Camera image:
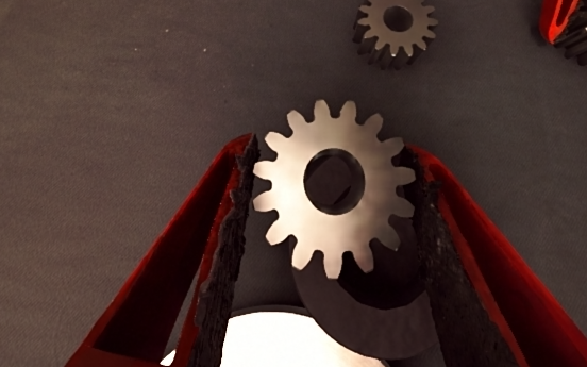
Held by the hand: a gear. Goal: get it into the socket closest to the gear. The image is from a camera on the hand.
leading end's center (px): (328, 179)
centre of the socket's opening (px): (381, 239)
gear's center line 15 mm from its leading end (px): (331, 179)
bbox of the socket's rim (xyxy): [324, 178, 438, 309]

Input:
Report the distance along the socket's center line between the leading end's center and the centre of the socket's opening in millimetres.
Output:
Can't tell exactly from nearly end-on: about 18 to 33 mm. A look from the side would help.
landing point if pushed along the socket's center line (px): (325, 178)

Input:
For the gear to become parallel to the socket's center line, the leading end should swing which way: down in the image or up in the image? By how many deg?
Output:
0 deg

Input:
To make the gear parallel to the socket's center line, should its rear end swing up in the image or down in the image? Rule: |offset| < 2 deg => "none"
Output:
none

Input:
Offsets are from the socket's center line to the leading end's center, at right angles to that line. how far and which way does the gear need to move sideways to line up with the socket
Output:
21 mm right

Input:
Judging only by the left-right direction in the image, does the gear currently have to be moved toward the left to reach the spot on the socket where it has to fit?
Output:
No

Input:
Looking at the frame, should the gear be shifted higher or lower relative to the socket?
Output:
Lower

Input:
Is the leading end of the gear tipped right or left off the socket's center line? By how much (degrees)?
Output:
0 deg
